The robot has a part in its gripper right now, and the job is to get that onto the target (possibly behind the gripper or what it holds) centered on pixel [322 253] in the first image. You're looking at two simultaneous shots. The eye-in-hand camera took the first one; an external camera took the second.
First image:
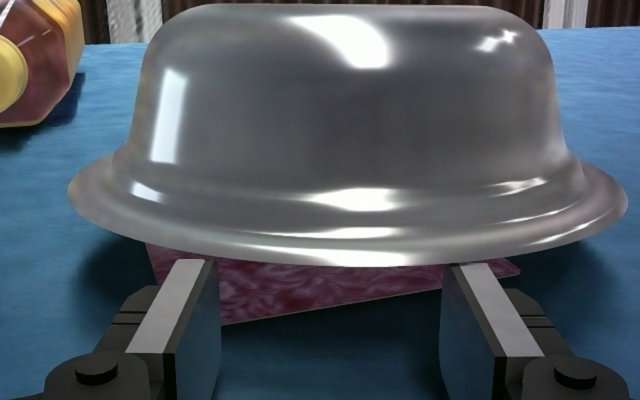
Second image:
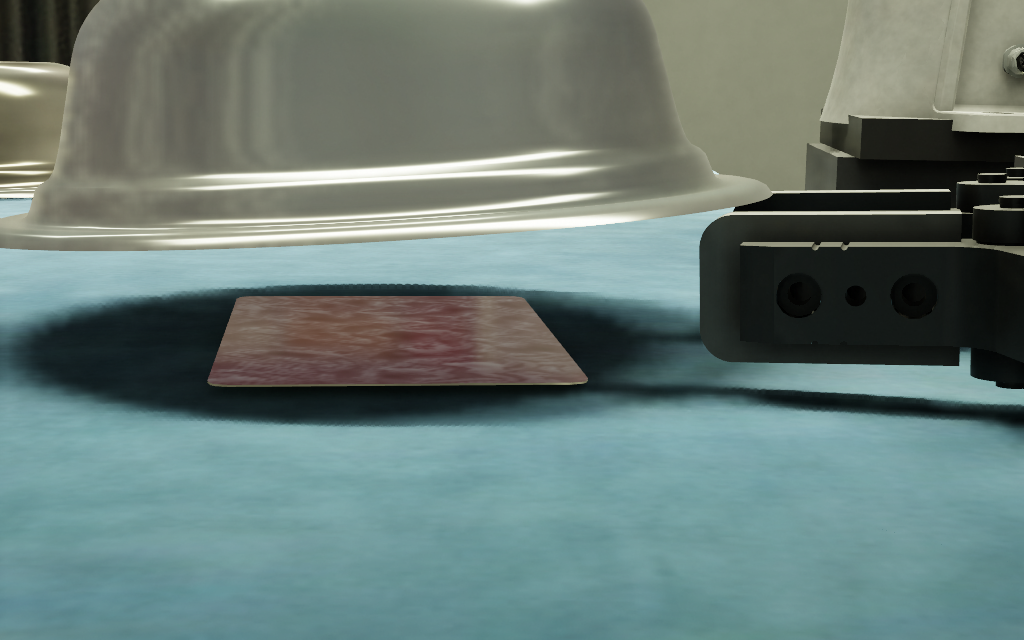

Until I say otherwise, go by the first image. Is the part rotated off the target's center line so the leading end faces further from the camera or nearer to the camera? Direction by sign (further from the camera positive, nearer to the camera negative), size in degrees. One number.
-4
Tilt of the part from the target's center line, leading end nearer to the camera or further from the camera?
Nearer
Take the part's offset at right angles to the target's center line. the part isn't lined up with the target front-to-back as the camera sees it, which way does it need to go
forward, toward the camera
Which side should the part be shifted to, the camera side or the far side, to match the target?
The camera side, 4.1 mm.
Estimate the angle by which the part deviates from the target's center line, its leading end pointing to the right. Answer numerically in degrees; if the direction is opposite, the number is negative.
-1
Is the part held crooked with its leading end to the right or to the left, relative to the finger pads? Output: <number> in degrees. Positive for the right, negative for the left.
0
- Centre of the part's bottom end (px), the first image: (344, 174)
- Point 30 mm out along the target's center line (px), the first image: (321, 143)
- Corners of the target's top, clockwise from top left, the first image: (141, 236), (422, 200), (527, 273), (171, 333)
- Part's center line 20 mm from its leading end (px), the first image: (345, 97)
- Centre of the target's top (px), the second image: (389, 332)
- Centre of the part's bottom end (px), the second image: (378, 210)
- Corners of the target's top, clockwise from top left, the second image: (235, 295), (524, 295), (594, 382), (202, 385)
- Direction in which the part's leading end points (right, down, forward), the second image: [0.05, 0.99, 0.13]
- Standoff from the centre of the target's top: 20.6 mm
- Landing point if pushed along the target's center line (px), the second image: (377, 326)
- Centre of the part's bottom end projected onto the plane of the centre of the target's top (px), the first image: (343, 247)
